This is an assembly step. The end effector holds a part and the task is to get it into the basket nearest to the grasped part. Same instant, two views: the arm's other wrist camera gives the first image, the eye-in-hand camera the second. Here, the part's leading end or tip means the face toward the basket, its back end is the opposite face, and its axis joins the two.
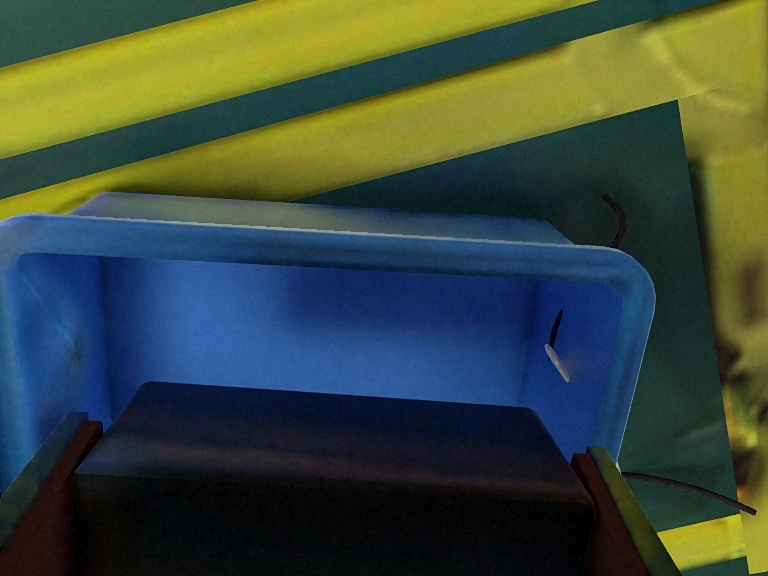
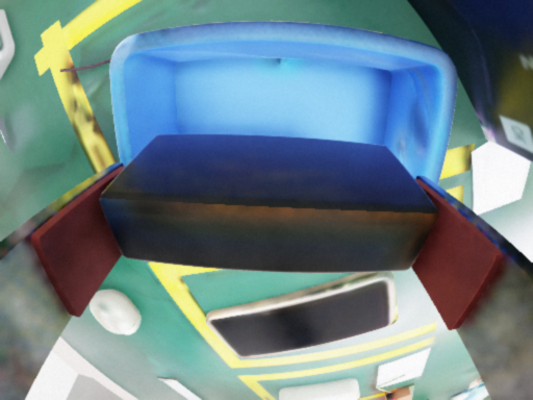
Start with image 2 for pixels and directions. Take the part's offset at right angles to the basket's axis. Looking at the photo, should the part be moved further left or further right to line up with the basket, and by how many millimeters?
Further right, 4.5 mm
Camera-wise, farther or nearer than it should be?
Farther
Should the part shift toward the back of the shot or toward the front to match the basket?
Toward the front
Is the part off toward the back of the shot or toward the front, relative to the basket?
Toward the back
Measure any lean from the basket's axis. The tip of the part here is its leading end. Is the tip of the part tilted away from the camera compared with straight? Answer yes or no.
no
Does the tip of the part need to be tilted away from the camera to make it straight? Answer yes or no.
yes
